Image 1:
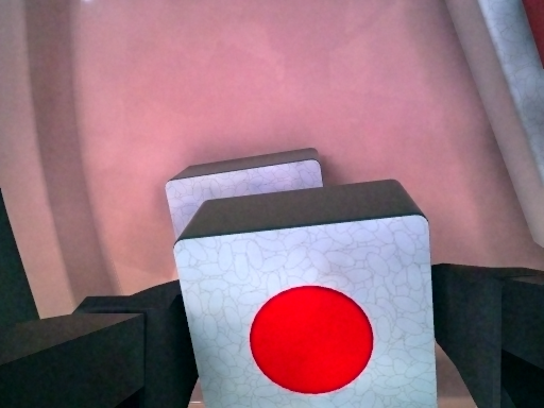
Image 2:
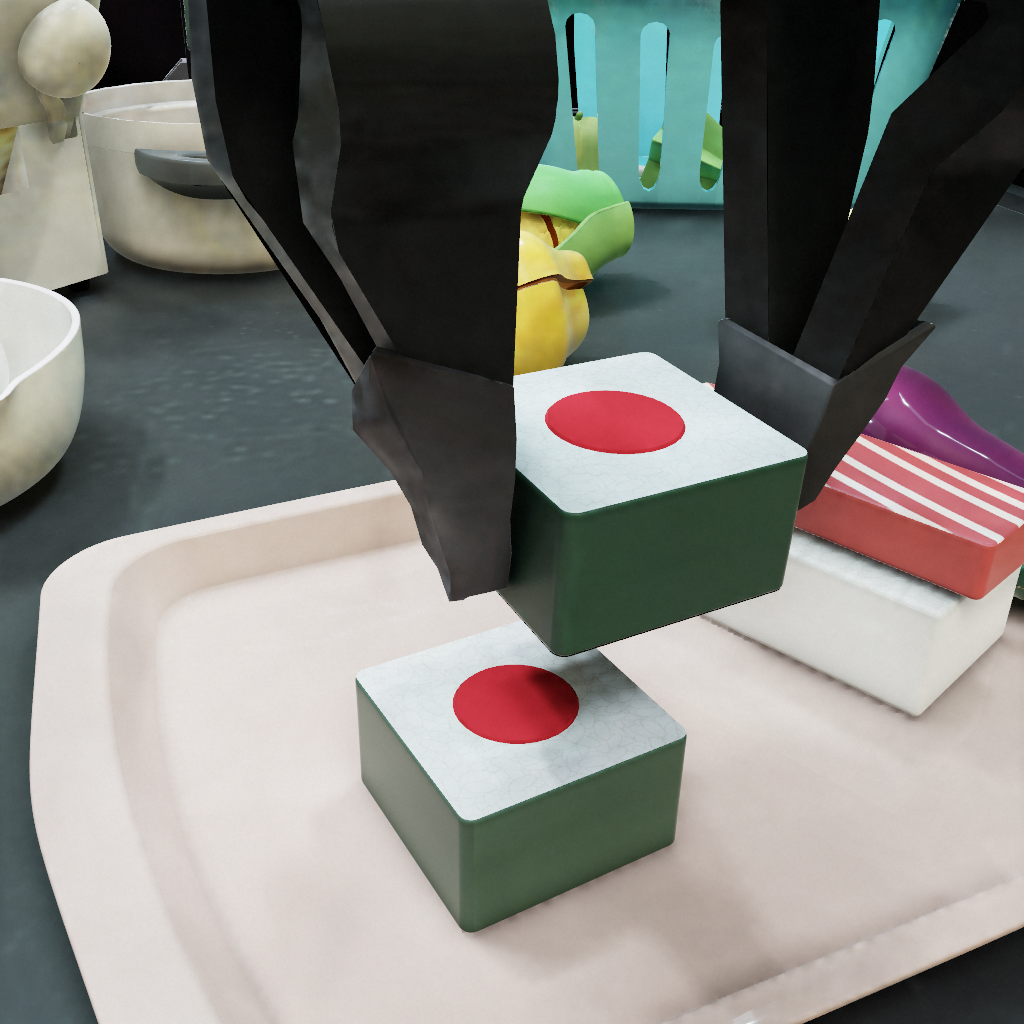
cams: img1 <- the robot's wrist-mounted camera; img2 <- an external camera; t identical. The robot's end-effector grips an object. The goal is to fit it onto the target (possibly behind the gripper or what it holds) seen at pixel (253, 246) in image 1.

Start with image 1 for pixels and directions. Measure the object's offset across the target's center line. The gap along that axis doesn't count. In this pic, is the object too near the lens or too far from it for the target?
Too near
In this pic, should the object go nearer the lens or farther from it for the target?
Farther
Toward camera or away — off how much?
2.5 mm toward the camera.
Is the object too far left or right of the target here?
right
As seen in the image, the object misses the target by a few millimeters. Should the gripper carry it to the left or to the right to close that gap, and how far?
To the left, 12.8 mm
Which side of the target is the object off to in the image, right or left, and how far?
Right, 12.8 mm
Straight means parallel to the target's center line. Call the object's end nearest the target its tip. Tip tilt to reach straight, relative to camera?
3° away from the camera.
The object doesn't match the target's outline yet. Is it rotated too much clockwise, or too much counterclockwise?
It's rotated too much clockwise.
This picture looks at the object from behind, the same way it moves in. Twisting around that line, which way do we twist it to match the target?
Counterclockwise.
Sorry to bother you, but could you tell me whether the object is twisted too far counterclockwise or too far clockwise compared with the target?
Clockwise
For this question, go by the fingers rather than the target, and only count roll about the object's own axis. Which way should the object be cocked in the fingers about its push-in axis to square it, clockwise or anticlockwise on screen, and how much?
clockwise, 2°
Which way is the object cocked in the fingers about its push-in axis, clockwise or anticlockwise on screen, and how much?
anticlockwise, 2°
